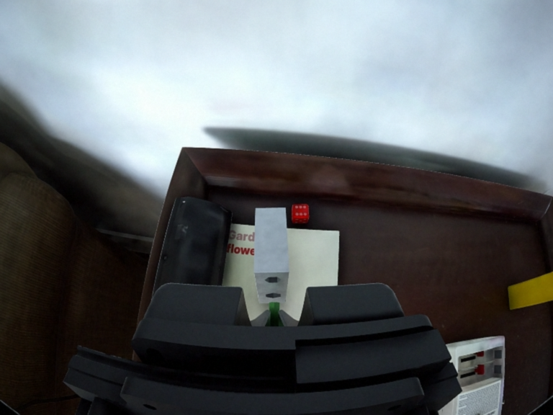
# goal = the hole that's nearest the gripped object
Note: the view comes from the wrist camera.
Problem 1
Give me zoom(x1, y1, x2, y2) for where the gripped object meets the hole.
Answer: zoom(220, 250, 320, 350)
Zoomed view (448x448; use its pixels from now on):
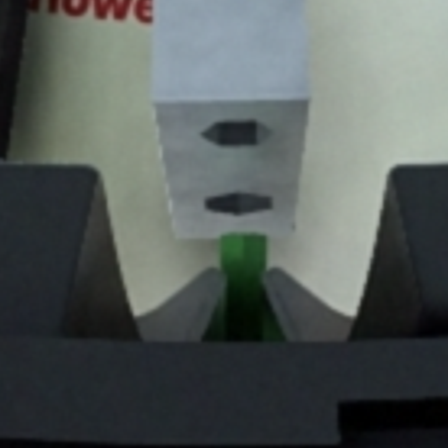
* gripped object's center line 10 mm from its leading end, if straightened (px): (245, 300)
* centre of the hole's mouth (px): (238, 203)
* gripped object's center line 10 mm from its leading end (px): (243, 302)
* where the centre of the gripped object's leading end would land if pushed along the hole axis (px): (242, 193)
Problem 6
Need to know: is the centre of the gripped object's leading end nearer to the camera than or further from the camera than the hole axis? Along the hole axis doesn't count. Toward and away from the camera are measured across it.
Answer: nearer
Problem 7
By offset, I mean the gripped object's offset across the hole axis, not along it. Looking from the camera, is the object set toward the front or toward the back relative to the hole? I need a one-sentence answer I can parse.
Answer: It is set toward the front.
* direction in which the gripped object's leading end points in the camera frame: [0.00, -0.88, 0.47]
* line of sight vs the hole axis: 71°
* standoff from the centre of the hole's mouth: 7 mm
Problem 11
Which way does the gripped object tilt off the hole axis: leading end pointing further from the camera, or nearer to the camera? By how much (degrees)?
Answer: nearer, 11°
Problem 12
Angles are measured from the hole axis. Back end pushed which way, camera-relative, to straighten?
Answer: Toward the camera.
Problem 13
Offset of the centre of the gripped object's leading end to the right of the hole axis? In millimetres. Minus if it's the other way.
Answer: 1
